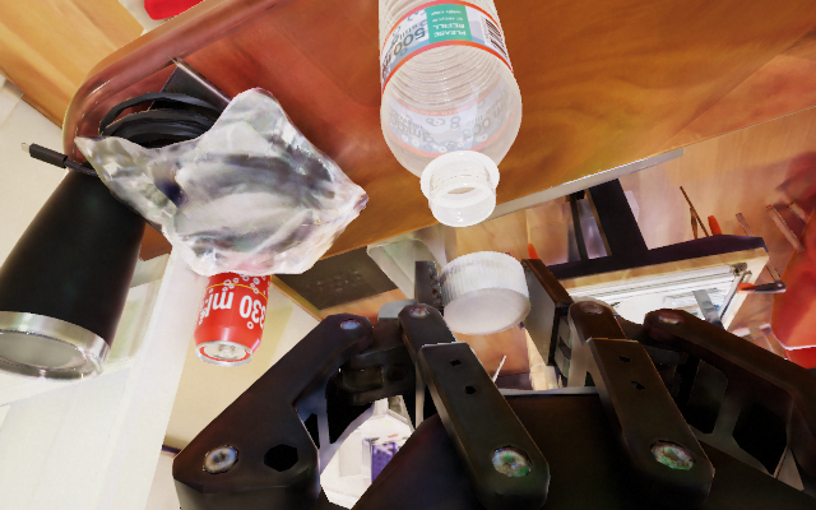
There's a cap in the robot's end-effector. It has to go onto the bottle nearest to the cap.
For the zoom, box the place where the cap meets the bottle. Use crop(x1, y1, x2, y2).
crop(370, 170, 560, 360)
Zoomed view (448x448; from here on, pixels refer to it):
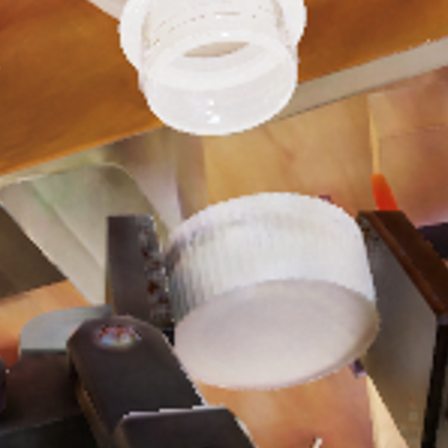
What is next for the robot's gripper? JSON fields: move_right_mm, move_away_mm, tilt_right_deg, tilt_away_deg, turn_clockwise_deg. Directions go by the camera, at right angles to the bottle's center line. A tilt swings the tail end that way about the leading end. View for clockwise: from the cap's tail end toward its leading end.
{"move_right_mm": -2.0, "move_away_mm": 0.4, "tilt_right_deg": -2, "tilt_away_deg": 4, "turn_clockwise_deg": 0}
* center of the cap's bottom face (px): [258, 256]
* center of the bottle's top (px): [220, 88]
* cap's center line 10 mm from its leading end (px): [269, 312]
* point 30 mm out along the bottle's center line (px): [242, 237]
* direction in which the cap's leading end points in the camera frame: [-0.05, -0.77, 0.64]
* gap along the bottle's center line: 33.8 mm
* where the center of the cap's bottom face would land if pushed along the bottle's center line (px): [232, 84]
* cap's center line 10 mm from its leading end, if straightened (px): [267, 314]
